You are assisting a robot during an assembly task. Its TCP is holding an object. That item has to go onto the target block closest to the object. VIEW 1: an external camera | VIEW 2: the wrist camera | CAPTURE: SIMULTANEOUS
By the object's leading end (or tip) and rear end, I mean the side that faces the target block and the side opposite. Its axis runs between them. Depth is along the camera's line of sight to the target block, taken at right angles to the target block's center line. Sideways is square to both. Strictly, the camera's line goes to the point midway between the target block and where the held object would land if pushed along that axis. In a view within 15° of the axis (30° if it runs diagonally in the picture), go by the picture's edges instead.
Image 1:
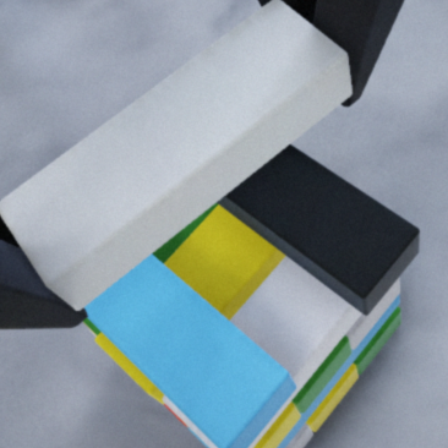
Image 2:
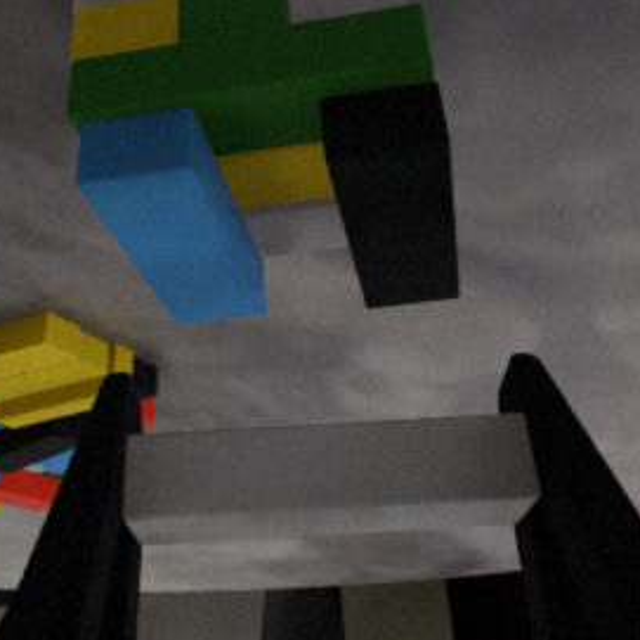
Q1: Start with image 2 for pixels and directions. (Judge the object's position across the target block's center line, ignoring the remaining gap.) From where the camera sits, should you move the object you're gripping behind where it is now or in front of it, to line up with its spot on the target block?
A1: In front

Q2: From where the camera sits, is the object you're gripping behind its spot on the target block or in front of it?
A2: Behind

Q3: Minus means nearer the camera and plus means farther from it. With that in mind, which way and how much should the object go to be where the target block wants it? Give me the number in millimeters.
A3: -4.4 mm

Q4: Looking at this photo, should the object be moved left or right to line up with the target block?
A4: It should be moved left.

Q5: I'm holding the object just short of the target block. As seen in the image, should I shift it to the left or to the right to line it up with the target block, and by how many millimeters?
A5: To the left, 3.2 mm
